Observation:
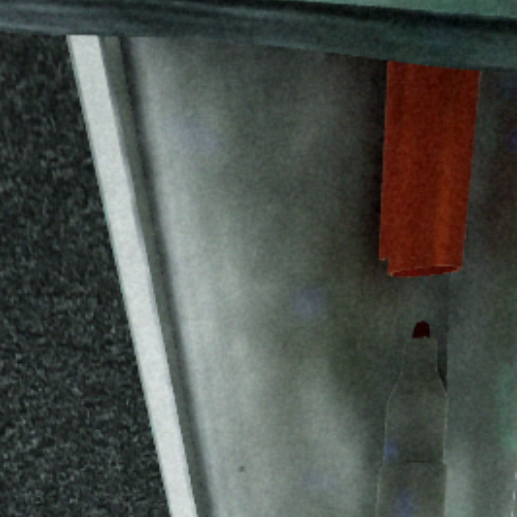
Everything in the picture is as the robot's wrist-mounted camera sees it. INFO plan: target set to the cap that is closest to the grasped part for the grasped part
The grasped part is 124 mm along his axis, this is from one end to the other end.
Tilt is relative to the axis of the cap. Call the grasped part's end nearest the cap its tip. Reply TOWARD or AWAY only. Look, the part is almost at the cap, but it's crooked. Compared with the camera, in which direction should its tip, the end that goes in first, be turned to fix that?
TOWARD
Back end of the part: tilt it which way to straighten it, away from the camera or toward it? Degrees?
Away from the camera, 16°
